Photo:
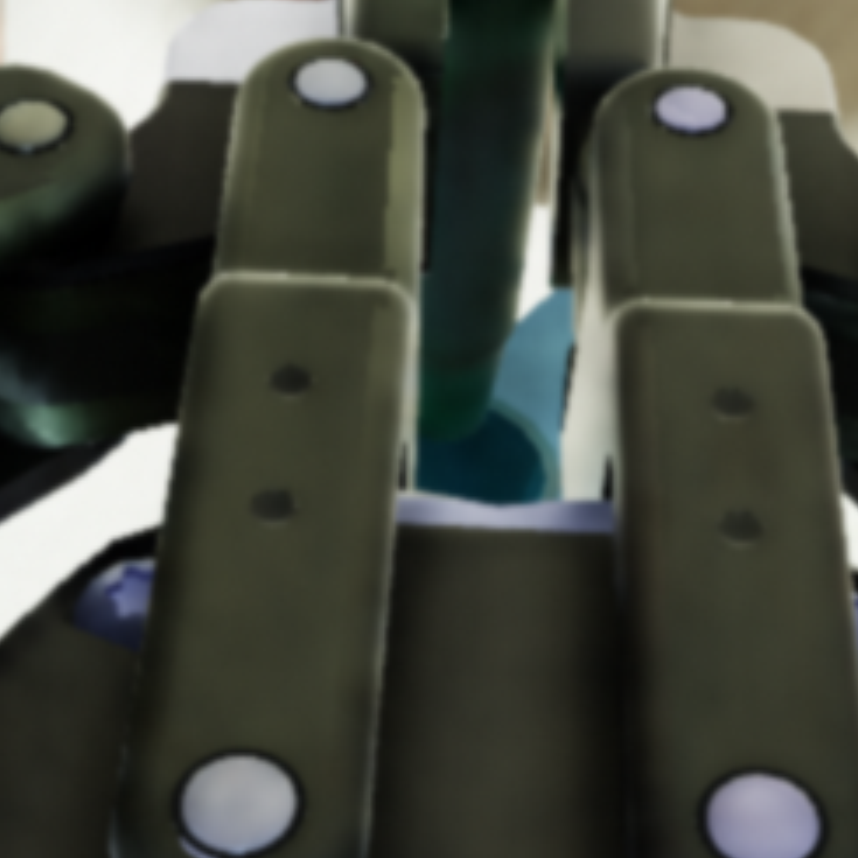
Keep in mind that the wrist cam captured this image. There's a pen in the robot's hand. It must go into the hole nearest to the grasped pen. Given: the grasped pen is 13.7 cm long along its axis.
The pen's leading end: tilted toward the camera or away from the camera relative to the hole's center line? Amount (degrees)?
Away, 6°

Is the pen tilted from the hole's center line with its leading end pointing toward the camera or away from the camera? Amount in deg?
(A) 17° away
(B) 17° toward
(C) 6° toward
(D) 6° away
D

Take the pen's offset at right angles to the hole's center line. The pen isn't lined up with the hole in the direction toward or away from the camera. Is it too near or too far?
Too far

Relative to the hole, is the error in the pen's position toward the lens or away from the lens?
Away from the lens

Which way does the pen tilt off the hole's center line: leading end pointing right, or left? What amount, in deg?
Right, 7°
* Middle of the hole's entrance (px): (461, 464)
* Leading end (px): (443, 407)
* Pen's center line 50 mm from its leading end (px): (488, 27)
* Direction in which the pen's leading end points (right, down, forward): [-0.12, 0.66, 0.74]
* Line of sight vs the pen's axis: 40°
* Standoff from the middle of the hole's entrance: 3.5 mm
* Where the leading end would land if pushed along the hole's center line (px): (435, 430)
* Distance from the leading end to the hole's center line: 4.7 mm
